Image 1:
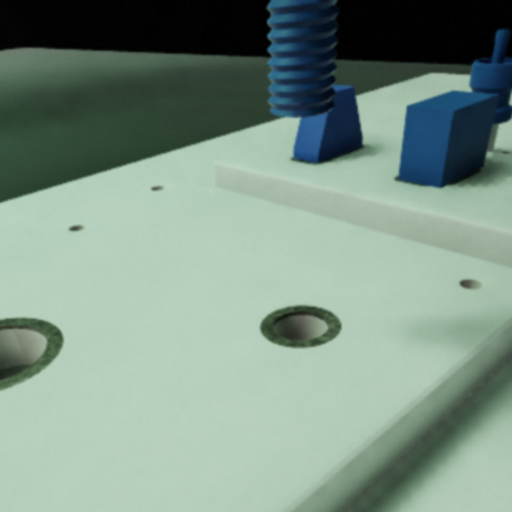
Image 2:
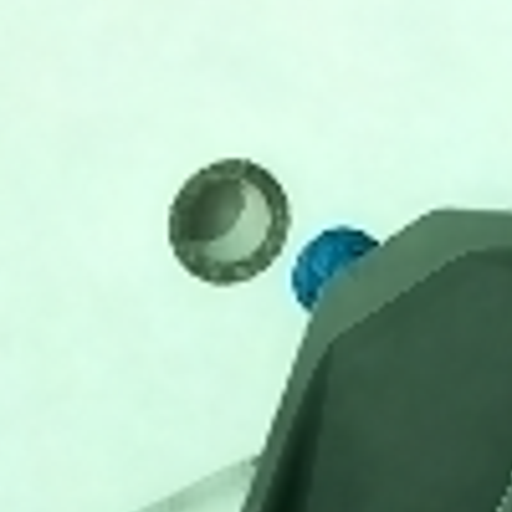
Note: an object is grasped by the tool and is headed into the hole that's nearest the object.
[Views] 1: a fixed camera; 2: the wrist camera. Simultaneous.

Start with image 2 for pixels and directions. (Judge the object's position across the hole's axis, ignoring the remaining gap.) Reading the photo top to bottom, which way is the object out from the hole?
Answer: Toward the top
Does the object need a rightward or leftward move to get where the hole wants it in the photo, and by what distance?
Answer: Leftward, 1.1 mm
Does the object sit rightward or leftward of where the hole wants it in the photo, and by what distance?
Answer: Rightward, 1.1 mm
